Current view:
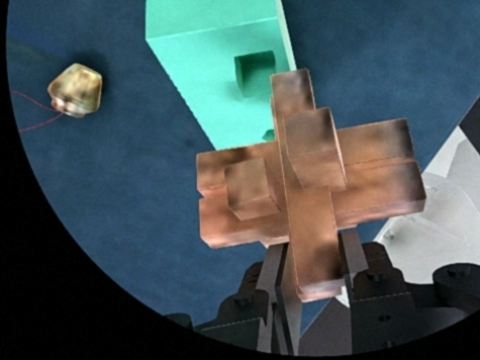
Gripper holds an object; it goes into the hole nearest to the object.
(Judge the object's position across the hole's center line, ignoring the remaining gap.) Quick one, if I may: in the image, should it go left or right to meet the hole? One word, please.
left

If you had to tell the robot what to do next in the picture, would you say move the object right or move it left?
I'd say move it left.

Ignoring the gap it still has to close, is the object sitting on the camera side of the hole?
Yes

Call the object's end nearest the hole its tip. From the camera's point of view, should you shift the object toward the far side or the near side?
The far side

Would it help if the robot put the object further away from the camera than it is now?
Yes
